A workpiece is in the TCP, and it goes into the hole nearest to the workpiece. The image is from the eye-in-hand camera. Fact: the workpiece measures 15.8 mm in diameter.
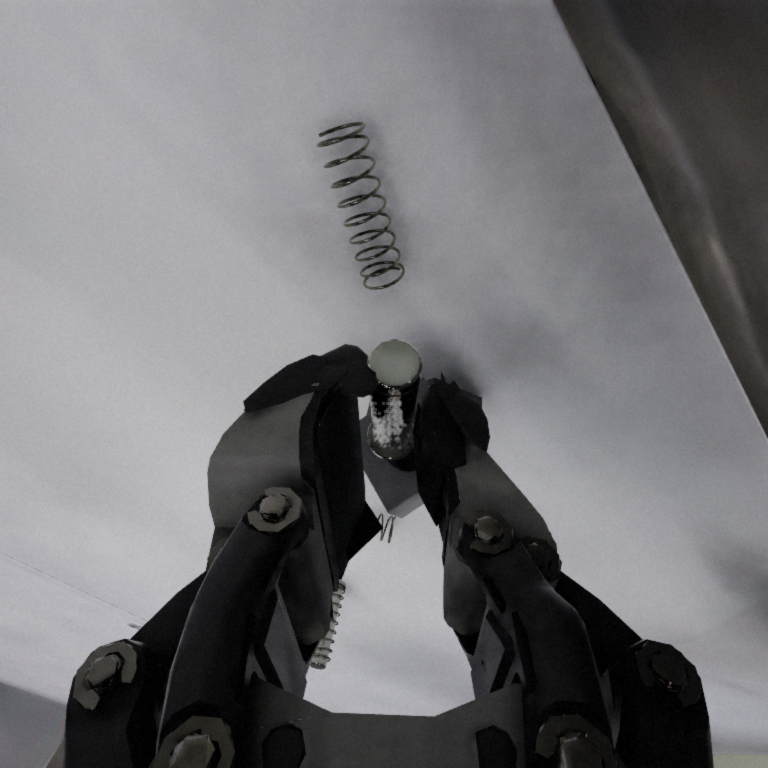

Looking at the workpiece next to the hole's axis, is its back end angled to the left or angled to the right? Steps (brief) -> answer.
Leading end at [391, 437]
50 mm back along its center line: [393, 377]
If it were straight, that would be at [333, 382]
The difference has a component of 58.3 px to the right
At about 4.14 px/mm, that's 58.3 / 4.14 = 14.1 mm
Its back end leans asin(14.1 / 50) = 16° that way, so its leading end points to the left
=> right
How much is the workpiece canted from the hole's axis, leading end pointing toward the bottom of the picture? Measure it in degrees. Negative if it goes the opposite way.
0
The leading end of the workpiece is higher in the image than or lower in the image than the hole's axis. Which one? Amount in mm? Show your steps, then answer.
Leading end at [391, 437], hole at [409, 443]
Gap along the axis ≈ 19.7 mm
Pushed straight in, it lands at [405, 450]
Its miss has a component of 6.7 px toward the bottom of the picture
Scale that way ≈ 2.66 px/mm
Offset = 6.7 / 2.66 = 2.5 mm
=> lower, 2.5 mm
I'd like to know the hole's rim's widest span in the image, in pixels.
56 px
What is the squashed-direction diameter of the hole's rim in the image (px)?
52 px
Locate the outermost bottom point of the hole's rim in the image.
[409, 471]
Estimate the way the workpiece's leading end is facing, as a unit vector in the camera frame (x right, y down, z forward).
[0.00, 0.38, 0.93]
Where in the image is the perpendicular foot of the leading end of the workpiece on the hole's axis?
[395, 429]
